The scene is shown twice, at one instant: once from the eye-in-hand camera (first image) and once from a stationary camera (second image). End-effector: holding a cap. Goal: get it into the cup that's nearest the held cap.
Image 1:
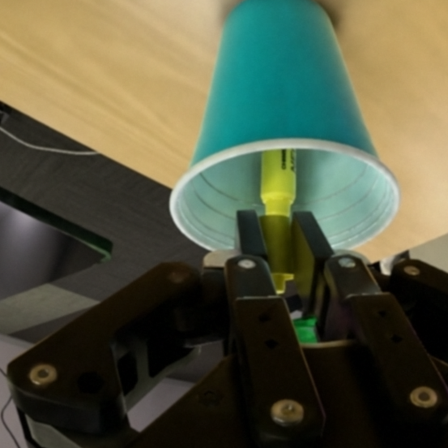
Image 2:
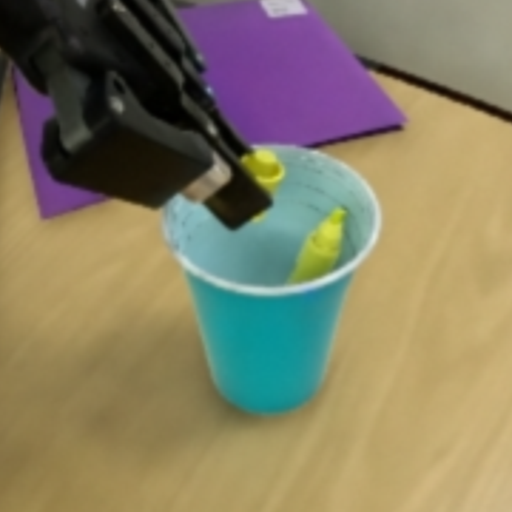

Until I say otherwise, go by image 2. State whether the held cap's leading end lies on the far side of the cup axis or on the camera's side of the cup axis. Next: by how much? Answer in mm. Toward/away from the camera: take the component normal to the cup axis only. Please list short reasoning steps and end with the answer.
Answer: Image 2: leading end at [249, 209], cup at [271, 208]
Image 1: leading end at [271, 219], cup at [286, 217]
Let g be the gap along the axis, d the offset away from image 2's camera, and s the offset to the right in image 2
s ≈ -9.4 mm
In image 2 it looks -0.7 mm out along the axis: 0.75 g + 0.67 d + 0.01 s = -0.7
In image 1 it looks -5.8 mm across the axis (right is positive): 0.95 d - 0.3 s = -5.8
Solving: g = 7.3 mm, d = -9.1 mm
So: 9.1 mm to the camera's side
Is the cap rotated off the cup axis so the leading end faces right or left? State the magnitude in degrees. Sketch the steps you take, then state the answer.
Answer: Leading end at [249, 209]
20 mm back along its center line: [260, 171]
If it were straight, that would be at [249, 172]
The difference has a component of 11.0 px right
At about 2.47 px/mm, that's 11.0 / 2.47 = 4.5 mm
Its rear end leans asin(4.5 / 20) = 13° that way, so its leading end points left
So: 13 degrees left
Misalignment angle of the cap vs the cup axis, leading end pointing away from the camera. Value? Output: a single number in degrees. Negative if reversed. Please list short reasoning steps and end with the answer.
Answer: Leading end at [249, 209]
20 mm back along its center line: [260, 171]
If it were straight, that would be at [249, 172]
The difference has a component of 2.5 px away from the camera
At about 1.57 px/mm, that's 2.5 / 1.57 = 1.6 mm
Its rear end leans asin(1.6 / 20) = 5° that way, so its leading end points towards the camera
So: -5
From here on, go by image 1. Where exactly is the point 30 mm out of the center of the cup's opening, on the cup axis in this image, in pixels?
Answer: [287, 285]
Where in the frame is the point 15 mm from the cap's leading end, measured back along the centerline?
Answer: [272, 258]
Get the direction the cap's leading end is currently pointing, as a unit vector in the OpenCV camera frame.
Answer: [0.02, -0.90, 0.43]
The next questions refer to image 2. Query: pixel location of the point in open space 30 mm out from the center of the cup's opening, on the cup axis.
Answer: [273, 153]
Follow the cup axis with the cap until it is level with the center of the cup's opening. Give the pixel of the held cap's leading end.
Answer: [249, 222]
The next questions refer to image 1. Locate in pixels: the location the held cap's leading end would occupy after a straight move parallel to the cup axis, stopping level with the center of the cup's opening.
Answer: [271, 203]
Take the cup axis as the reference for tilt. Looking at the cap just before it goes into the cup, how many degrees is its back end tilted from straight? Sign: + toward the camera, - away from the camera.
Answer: -14°
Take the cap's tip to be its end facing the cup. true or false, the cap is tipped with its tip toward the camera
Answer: true
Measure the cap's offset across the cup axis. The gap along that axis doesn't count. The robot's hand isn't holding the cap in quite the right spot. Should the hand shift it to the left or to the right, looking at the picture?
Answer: It should shift it to the right.
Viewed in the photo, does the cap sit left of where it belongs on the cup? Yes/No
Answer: Yes
